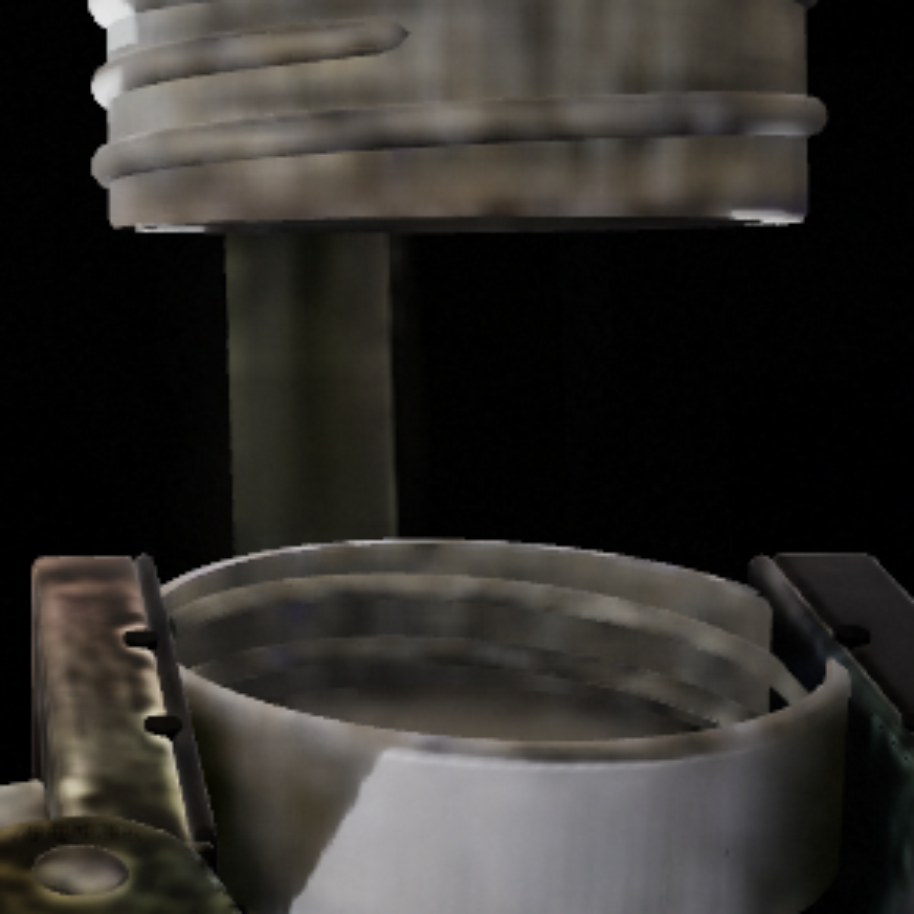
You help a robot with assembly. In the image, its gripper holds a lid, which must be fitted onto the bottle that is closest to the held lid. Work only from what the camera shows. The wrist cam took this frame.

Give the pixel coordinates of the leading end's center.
[482, 629]
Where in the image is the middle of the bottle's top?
[450, 225]
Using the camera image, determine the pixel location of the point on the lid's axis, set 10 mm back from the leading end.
[477, 797]
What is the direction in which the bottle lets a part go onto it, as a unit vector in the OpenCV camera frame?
[-0.01, -1.00, 0.03]
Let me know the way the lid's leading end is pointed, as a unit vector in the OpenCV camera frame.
[-0.01, -0.99, -0.15]
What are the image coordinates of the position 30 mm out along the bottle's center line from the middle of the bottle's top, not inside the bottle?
[456, 815]
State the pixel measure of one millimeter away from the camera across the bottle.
0.5
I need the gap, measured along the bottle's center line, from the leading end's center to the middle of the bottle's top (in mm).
23 mm
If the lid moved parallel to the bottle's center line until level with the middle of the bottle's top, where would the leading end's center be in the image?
[477, 232]
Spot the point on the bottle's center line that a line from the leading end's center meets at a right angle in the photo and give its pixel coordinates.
[455, 670]
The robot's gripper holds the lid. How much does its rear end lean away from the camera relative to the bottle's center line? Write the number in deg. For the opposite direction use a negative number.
10
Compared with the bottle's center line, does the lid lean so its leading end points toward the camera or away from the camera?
toward
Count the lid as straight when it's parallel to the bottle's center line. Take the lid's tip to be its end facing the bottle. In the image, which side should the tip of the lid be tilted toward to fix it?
Left
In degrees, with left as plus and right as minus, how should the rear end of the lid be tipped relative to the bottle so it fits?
-2°
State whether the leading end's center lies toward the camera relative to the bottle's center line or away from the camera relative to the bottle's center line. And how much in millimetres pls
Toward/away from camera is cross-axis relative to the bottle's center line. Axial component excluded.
Can't tell exactly from this view: somewhere between 6 mm away and 32 mm away. A closer look or another angle would help.
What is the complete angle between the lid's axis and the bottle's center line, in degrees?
10°
